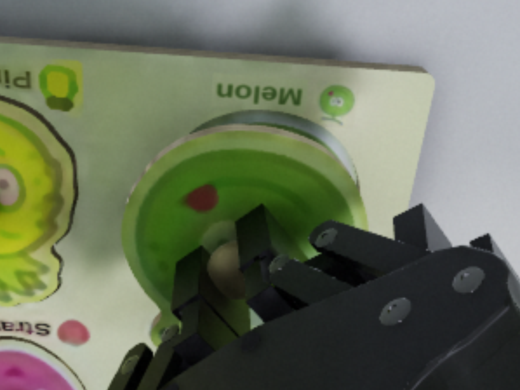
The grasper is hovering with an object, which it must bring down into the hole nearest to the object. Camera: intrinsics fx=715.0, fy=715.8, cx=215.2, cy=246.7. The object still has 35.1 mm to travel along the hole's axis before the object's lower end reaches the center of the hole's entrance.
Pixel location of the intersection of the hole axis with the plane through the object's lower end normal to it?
[267, 290]

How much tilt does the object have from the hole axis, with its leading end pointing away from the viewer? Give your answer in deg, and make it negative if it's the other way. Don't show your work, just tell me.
-1

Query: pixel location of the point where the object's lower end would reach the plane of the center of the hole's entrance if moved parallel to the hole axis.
[238, 194]

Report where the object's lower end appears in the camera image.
[244, 257]

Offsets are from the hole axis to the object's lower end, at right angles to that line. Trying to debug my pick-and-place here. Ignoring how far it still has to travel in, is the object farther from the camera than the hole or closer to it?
Closer

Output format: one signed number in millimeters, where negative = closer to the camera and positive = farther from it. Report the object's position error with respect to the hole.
-9

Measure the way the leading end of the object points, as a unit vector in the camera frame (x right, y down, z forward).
[0.00, -0.48, 0.87]

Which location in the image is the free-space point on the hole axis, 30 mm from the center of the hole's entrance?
[265, 278]
